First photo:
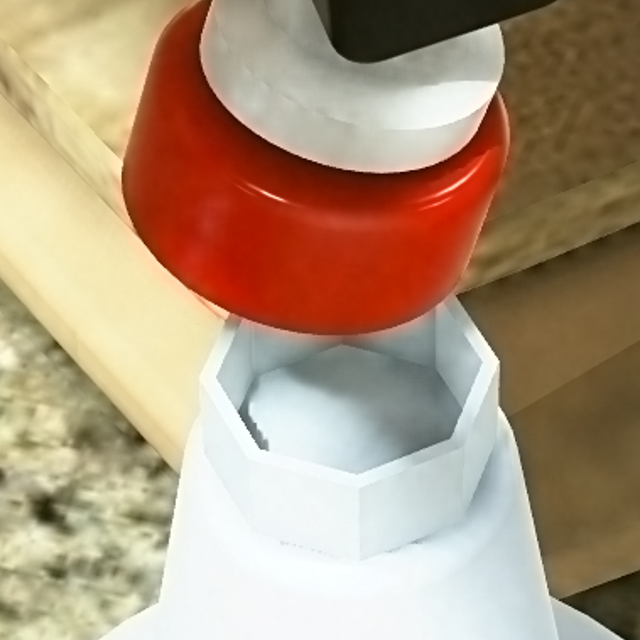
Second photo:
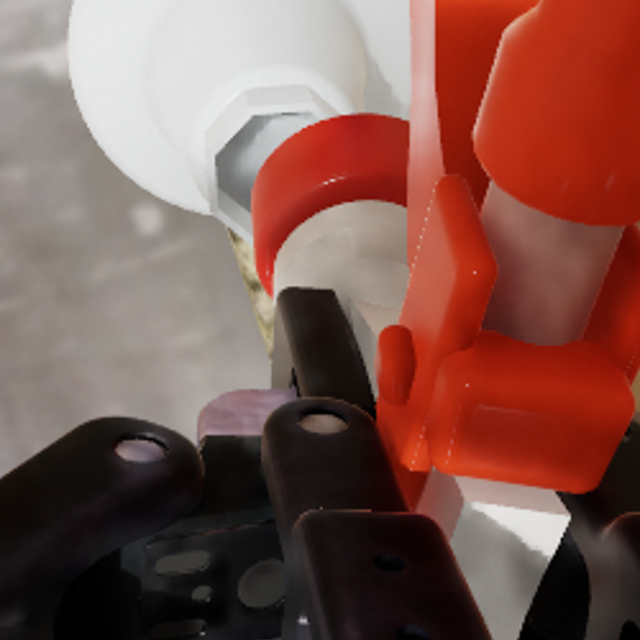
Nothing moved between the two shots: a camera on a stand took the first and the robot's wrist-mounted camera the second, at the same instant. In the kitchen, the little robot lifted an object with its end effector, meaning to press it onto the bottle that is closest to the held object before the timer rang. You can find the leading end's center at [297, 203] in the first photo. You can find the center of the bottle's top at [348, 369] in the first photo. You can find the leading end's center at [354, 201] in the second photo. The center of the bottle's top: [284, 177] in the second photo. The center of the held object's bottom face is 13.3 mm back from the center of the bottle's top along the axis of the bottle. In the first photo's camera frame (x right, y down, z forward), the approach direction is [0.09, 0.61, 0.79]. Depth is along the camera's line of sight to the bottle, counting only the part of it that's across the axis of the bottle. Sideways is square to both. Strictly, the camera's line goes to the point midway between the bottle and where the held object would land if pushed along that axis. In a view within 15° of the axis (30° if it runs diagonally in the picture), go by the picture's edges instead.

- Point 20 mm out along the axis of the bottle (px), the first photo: [346, 229]
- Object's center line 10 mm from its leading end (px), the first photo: [322, 126]
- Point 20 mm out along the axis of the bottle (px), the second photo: [296, 222]
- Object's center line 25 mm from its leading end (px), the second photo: [373, 304]
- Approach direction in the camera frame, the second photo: [0.02, -0.38, 0.92]
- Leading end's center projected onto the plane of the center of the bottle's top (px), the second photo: [343, 172]
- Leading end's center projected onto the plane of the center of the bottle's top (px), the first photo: [300, 296]

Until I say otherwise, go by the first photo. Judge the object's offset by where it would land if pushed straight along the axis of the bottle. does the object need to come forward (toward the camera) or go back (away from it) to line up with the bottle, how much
forward, 9.0 mm

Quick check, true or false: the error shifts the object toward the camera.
False

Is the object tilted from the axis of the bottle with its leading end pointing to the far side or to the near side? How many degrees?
4.3 degrees to the near side

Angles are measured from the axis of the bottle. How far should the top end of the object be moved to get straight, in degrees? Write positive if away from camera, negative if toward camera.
-4.3°

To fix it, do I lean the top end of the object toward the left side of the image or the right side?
Left side

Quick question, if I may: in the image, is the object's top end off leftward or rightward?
It is off 14.3° rightward.
